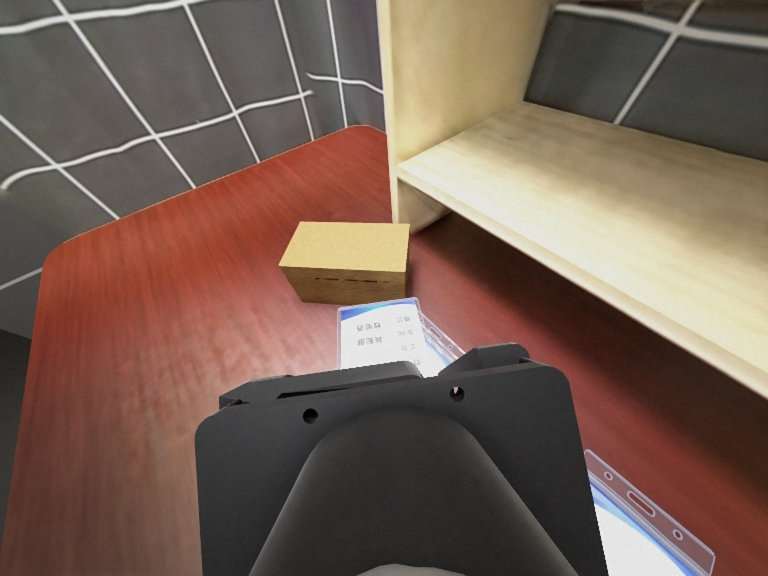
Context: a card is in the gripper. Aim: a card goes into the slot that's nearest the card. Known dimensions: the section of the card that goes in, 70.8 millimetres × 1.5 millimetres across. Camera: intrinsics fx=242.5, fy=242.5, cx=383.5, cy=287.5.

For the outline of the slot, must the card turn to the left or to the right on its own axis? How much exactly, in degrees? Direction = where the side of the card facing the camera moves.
0 degrees
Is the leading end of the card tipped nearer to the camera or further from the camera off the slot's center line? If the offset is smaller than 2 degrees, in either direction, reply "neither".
Further
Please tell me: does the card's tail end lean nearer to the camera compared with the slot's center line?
Yes
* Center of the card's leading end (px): (377, 302)
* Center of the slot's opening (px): (351, 280)
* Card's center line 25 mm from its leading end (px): (380, 326)
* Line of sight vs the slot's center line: 55 degrees
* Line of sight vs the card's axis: 52 degrees
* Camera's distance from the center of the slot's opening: 22.8 cm
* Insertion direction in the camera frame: [0.12, -0.81, 0.58]
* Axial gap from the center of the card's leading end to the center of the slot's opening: 20.5 mm
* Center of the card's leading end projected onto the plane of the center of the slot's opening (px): (380, 283)
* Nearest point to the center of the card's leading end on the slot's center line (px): (347, 298)
